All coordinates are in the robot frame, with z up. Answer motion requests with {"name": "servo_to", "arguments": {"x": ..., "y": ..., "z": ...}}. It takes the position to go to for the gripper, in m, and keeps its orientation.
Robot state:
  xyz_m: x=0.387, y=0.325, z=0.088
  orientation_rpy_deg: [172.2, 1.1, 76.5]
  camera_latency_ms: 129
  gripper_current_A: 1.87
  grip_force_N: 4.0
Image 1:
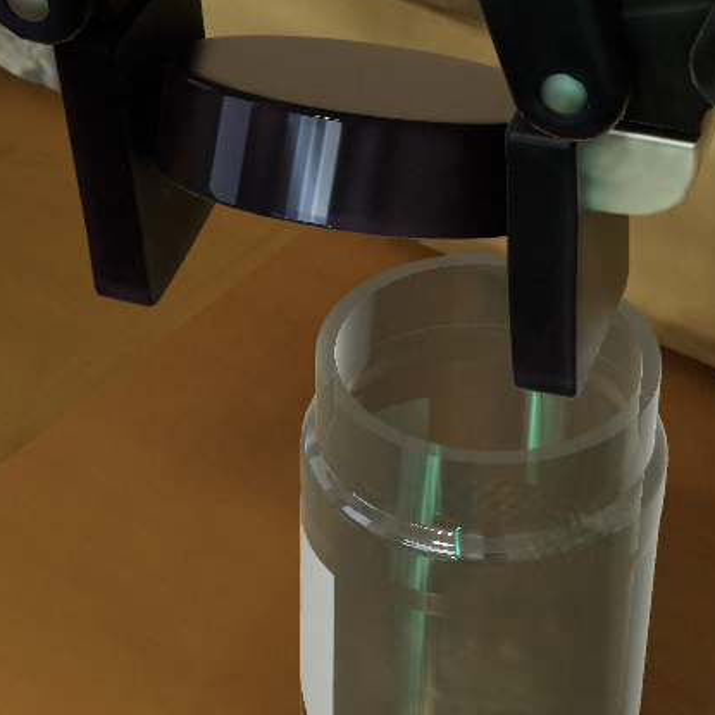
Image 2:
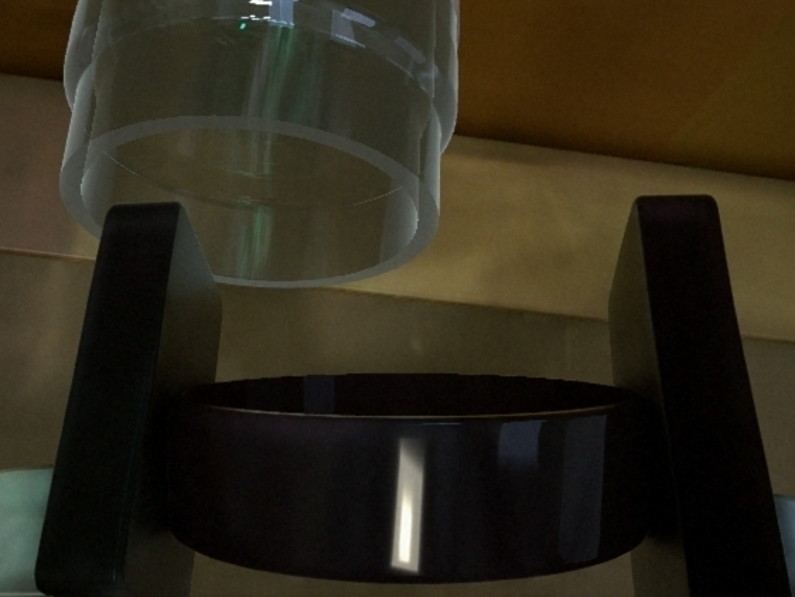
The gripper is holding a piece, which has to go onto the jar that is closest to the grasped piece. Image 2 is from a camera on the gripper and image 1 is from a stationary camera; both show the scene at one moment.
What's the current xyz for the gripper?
x=0.387, y=0.325, z=0.088
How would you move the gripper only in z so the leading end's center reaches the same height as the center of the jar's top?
{"name": "servo_to", "arguments": {"x": 0.387, "y": 0.325, "z": 0.070}}
